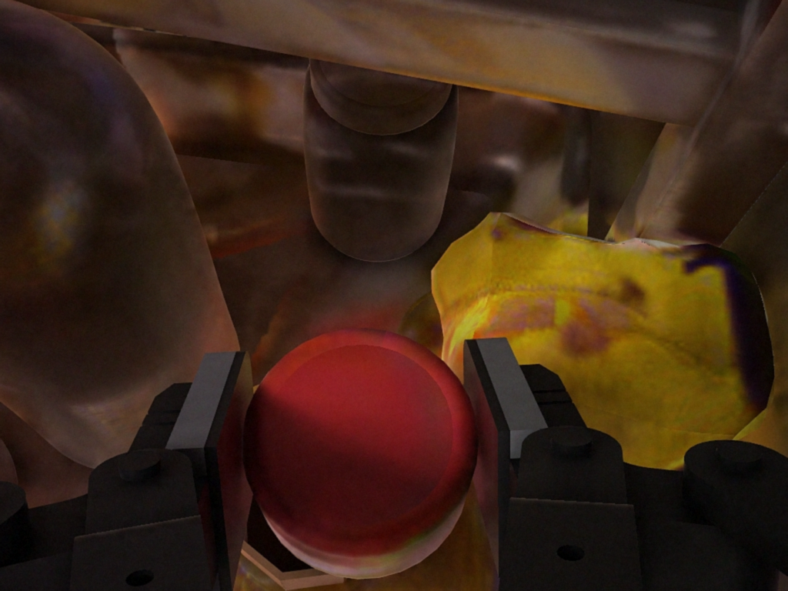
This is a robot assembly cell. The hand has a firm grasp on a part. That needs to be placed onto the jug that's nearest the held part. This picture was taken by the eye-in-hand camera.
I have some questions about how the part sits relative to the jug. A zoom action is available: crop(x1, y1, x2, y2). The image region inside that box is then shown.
crop(170, 151, 610, 591)
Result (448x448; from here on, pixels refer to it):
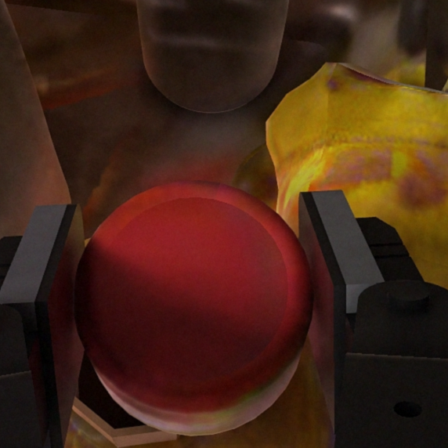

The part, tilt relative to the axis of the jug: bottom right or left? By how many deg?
1 degree right

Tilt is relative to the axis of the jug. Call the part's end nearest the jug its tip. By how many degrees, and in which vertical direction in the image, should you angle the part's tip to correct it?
2° up

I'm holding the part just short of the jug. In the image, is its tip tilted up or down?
Down

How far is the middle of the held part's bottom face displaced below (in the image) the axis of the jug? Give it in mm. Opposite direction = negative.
-0.6
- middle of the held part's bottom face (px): (196, 326)
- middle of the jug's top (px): (137, 355)
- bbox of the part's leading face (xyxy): [88, 225, 303, 436]
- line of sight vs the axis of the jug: 12 degrees
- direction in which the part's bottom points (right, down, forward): [-0.02, 0.44, 0.90]

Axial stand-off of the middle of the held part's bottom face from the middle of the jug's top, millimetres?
Unclear from nearly end-on: probably 8 to 27 mm. A side view would help.
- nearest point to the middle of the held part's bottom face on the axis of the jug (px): (130, 328)
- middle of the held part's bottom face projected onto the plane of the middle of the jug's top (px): (195, 353)
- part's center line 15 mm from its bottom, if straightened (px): (196, 303)
